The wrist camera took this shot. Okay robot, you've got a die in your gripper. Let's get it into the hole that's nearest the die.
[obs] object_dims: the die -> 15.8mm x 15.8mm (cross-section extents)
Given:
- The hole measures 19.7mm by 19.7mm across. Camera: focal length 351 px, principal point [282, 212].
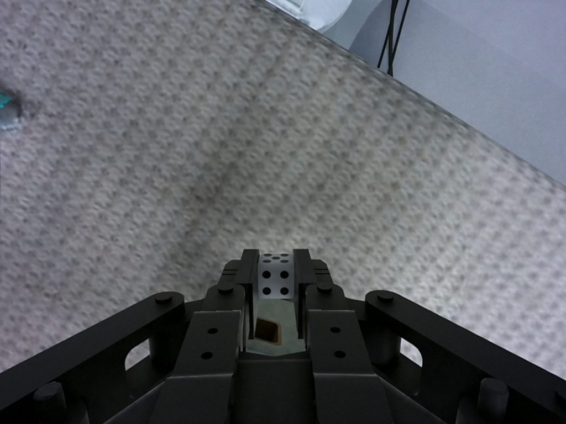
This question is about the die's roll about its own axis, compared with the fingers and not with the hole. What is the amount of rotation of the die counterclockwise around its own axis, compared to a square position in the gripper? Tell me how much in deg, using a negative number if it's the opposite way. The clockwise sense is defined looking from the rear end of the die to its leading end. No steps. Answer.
-1
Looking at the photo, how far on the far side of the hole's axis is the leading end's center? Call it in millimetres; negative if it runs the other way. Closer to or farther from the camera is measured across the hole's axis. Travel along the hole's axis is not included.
-8
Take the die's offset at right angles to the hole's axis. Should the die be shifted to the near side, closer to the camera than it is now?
No
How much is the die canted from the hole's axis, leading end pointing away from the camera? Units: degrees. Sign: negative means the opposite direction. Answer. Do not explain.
8
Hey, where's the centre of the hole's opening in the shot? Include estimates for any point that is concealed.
[258, 327]
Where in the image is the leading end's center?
[276, 291]
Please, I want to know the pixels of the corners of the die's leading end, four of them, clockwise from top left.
[260, 283], [293, 283], [293, 300], [257, 299]
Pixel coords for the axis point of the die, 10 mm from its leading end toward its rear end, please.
[276, 270]
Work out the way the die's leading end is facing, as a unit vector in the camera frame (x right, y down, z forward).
[0.00, 0.97, 0.24]
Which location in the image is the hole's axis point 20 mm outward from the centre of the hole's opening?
[270, 289]
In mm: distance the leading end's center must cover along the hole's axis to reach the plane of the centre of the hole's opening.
23 mm
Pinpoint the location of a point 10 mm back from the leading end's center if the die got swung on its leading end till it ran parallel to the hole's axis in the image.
[282, 270]
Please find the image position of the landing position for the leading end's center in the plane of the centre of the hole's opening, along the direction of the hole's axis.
[261, 337]
